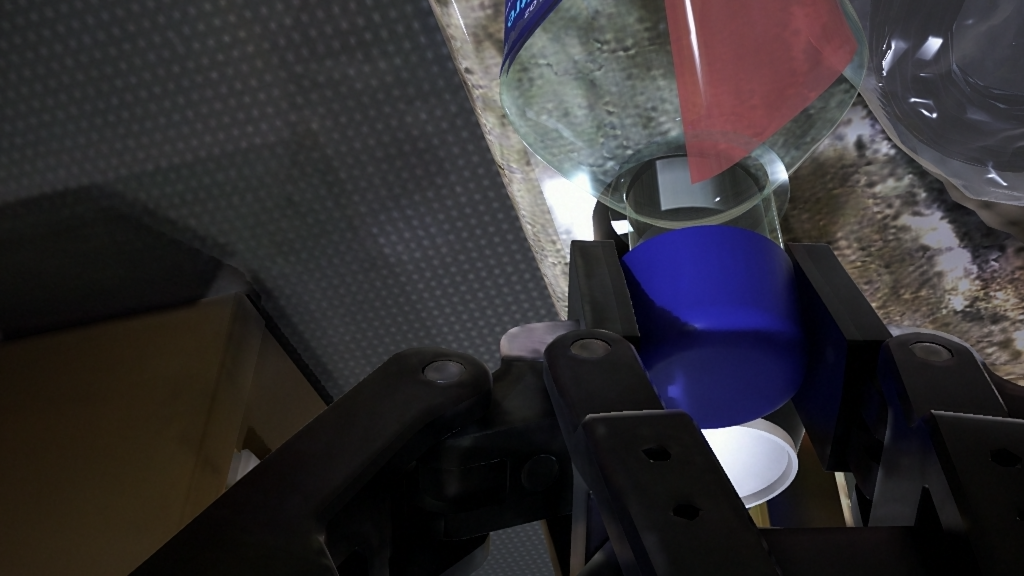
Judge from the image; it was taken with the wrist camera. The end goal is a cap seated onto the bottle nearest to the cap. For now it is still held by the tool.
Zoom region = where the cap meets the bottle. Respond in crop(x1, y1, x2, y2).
crop(490, 140, 830, 480)
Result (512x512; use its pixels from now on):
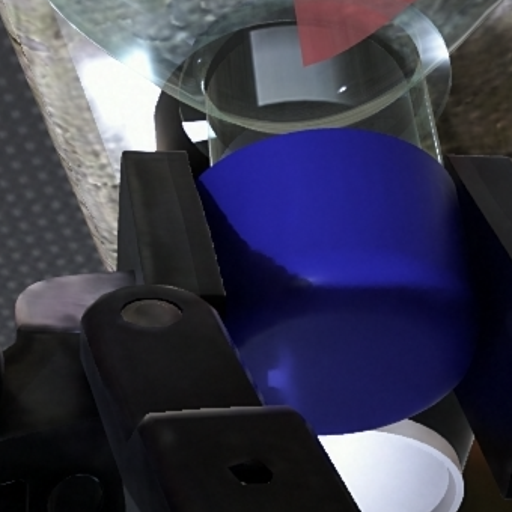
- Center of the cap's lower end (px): [313, 222]
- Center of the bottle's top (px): [326, 181]
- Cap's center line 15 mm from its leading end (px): [330, 333]
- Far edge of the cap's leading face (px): [326, 304]
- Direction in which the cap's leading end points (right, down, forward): [0.00, -0.77, 0.64]
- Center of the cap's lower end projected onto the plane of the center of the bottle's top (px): [309, 193]
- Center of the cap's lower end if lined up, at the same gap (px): [331, 210]

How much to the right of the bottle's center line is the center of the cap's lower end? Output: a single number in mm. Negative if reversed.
-2.1

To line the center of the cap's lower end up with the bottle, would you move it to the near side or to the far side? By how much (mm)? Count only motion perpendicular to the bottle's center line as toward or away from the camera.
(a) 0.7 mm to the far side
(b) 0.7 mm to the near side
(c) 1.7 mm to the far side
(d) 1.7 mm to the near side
d

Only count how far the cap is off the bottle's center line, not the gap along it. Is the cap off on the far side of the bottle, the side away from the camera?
Yes

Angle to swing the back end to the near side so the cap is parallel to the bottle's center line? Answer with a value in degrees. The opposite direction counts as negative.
1
